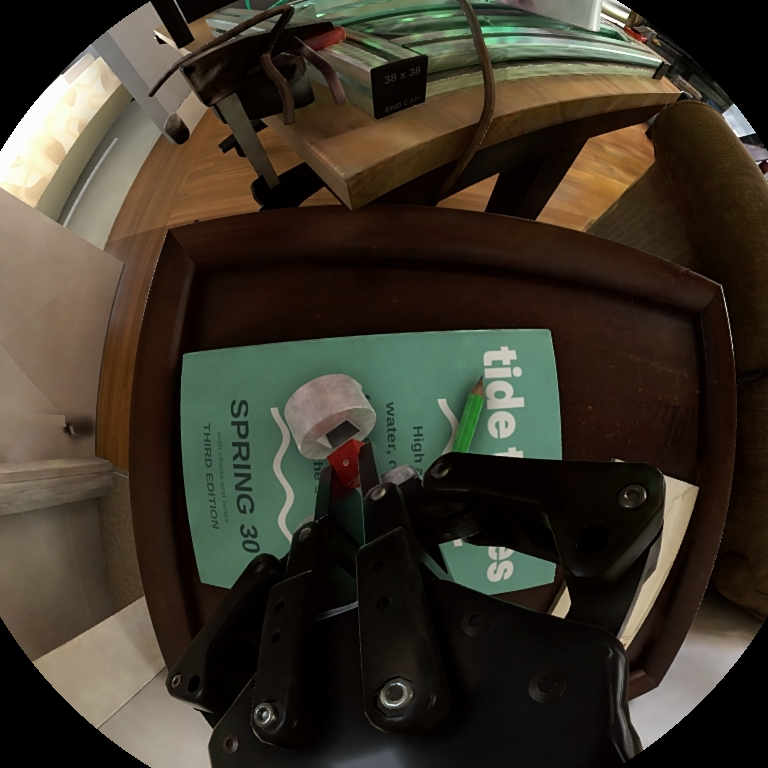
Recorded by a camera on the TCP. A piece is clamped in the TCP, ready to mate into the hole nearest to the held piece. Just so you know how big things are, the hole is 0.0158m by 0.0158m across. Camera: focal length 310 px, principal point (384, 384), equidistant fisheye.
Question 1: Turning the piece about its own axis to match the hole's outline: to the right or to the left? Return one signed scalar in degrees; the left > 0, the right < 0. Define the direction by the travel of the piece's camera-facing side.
-10

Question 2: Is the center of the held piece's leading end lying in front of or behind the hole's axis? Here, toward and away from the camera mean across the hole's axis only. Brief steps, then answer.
Leading end at (348, 450), hole at (339, 435)
Gap along the axis ≈ 7.2 mm
Pushed straight in, it lands at (340, 437)
Its miss has a component of 2.1 px away from the viewer
Scale that way ≈ 1.03 px/mm
Offset = 2.1 / 1.03 = 2.0 mm
So: behind

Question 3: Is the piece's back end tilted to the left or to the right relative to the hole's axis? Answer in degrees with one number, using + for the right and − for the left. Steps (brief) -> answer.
Leading end at (348, 450)
10 mm back along its center line: (357, 469)
If it were straight, that would be at (358, 469)
The difference has a component of 1.4 px to the left
At about 2.38 px/mm, that's 1.4 / 2.38 = 0.6 mm
Its back end leans asin(0.6 / 10) = 3° that way, so its leading end points to the right
So: -3

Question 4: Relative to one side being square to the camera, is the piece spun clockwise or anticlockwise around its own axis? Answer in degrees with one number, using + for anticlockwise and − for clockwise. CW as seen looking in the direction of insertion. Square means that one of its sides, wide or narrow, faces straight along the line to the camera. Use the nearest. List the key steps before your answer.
Across its leading end, its midline runs from (335, 459) to (361, 440)
Square to the camera, that would run from (332, 457) to (363, 443)
So it's rolled about 25° anticlockwise
So: 25

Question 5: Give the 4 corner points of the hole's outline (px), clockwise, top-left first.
(316, 440), (346, 419), (360, 430), (332, 449)

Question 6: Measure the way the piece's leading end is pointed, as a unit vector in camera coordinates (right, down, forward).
[-0.44, -0.73, 0.53]

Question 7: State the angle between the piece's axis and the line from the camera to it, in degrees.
66 deg
